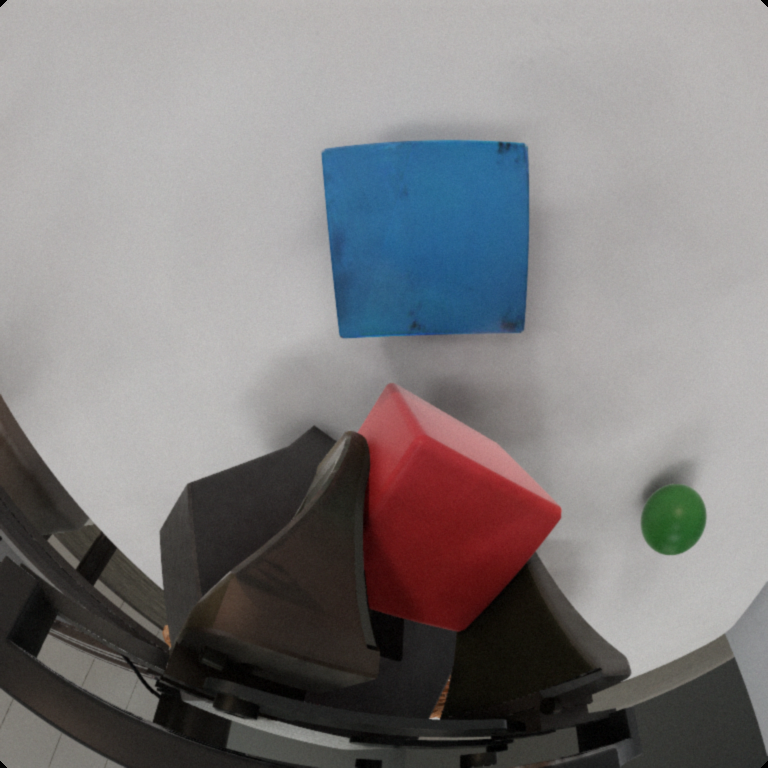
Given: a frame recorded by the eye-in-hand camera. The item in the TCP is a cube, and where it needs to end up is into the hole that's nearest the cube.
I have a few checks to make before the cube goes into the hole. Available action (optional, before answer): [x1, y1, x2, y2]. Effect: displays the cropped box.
[140, 310, 560, 730]
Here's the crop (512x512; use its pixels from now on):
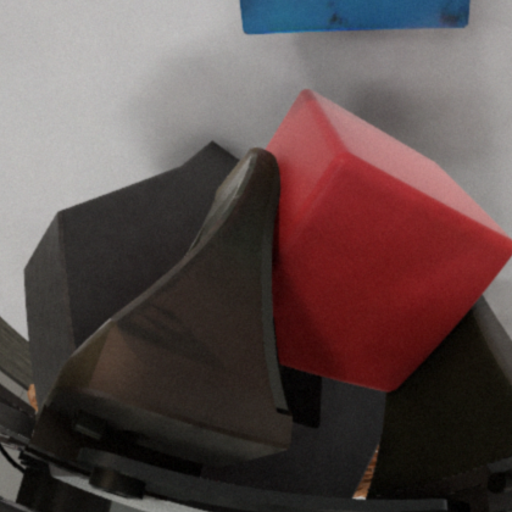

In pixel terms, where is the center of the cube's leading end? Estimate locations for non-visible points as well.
(296, 308)

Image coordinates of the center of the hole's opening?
(258, 329)

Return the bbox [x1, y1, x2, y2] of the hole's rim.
[161, 227, 324, 430]

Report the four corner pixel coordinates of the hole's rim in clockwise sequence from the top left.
(204, 227), (324, 296), (319, 430), (161, 370)

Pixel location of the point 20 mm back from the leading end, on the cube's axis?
(338, 255)

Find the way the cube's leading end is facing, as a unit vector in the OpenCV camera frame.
[-0.53, 0.84, 0.15]

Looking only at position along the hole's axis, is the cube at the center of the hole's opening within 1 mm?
no

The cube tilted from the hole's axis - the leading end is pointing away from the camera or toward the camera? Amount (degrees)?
toward, 8°

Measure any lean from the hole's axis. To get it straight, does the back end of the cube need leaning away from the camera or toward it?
Toward the camera

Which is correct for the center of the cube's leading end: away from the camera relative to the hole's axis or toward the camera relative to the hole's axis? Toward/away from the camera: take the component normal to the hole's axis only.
toward

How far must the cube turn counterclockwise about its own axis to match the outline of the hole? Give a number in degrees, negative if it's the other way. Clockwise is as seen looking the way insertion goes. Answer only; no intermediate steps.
0

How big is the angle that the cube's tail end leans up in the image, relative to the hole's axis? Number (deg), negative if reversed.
17

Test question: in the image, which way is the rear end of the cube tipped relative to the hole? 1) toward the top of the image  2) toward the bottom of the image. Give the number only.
1
